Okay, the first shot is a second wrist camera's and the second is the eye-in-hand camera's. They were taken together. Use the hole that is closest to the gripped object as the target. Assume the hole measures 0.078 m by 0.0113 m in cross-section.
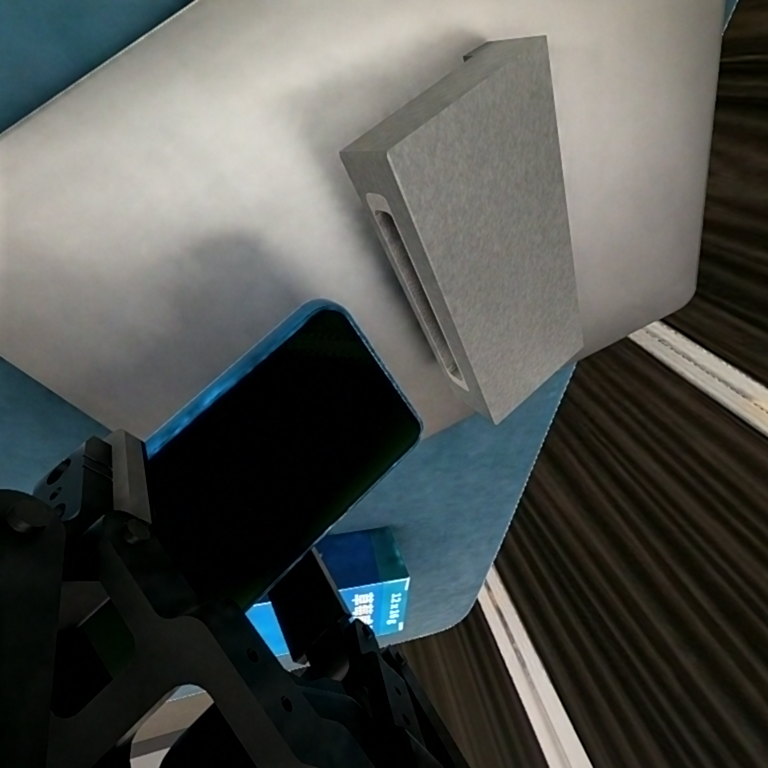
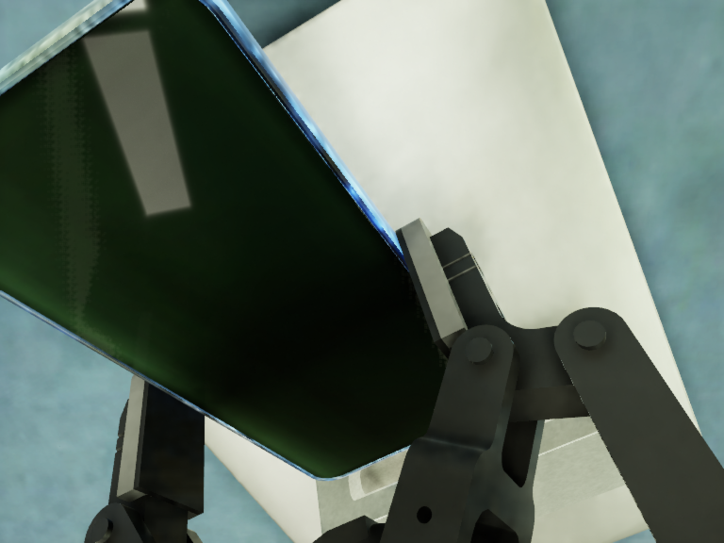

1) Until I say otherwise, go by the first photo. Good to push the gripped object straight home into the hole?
Not yet. Tilt the gripped object's tail end 3° up in the image, pivoting on its leading end. Move the gripped object 7.5 mm up in the image. Then push it straight in.
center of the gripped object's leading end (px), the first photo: [386, 368]
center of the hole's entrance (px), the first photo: [425, 309]
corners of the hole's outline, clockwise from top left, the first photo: [371, 208], [390, 212], [465, 383], [448, 372]
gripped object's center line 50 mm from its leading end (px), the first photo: [279, 467]
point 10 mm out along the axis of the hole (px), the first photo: [404, 326]
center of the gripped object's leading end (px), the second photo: [413, 436]
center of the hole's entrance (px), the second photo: [447, 445]
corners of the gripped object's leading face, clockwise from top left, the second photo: [333, 460], [492, 387], [501, 409], [336, 482]
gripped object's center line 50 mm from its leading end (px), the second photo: [343, 375]
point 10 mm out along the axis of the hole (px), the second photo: [438, 435]
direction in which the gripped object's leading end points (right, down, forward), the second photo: [0.48, 0.56, 0.68]
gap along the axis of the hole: 25.4 mm
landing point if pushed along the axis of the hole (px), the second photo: [438, 463]
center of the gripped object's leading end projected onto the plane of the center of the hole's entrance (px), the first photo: [438, 324]

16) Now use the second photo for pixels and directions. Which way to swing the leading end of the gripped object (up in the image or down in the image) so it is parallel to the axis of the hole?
down

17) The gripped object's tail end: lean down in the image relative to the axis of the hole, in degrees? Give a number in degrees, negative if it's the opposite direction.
3
